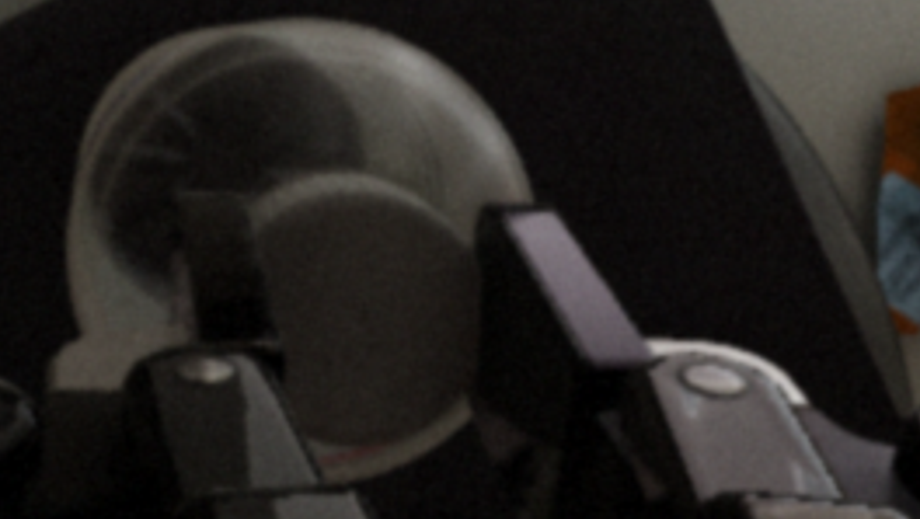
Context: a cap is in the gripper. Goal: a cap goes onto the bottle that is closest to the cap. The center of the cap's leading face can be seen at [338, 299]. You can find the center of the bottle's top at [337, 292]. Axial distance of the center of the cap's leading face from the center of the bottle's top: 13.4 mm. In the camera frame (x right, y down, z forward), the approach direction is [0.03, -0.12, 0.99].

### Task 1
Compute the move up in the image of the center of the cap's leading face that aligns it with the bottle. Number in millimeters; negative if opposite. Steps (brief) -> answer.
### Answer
Leading end at [338, 299], bottle at [337, 292]
Gap along the axis ≈ 13.4 mm
Pushed straight on, it lands at [322, 280]
Its miss has a component of 12.4 px up in the image
Scale that way ≈ 8.48 px/mm
Offset = 12.4 / 8.48 = 1.5 mm
=> -1.5
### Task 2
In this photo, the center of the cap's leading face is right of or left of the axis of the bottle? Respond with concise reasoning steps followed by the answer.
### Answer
Leading end at [338, 299], bottle at [337, 292]
Gap along the axis ≈ 13.4 mm
Pushed straight on, it lands at [322, 280]
Its miss has a component of 15.1 px left
Scale that way ≈ 8.63 px/mm
Offset = 15.1 / 8.63 = 1.7 mm
=> Left
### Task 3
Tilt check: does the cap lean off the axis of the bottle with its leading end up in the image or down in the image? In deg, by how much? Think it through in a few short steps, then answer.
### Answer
Leading end at [338, 299]
10 mm back along its center line: [353, 315]
If it were straight, that would be at [353, 316]
The difference has a component of 0.8 px up in the image
At about 9.65 px/mm, that's 0.8 / 9.65 = 0.1 mm
Its tail end leans asin(0.1 / 10) = 1° that way, so its leading end points down in the image
=> 1 degree down
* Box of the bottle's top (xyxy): [214, 170, 460, 412]
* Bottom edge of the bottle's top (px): [334, 413]
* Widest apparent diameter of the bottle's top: 249 px
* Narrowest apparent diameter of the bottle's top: 240 px
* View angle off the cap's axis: 13 degrees
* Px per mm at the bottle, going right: 8.6
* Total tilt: 1 degree
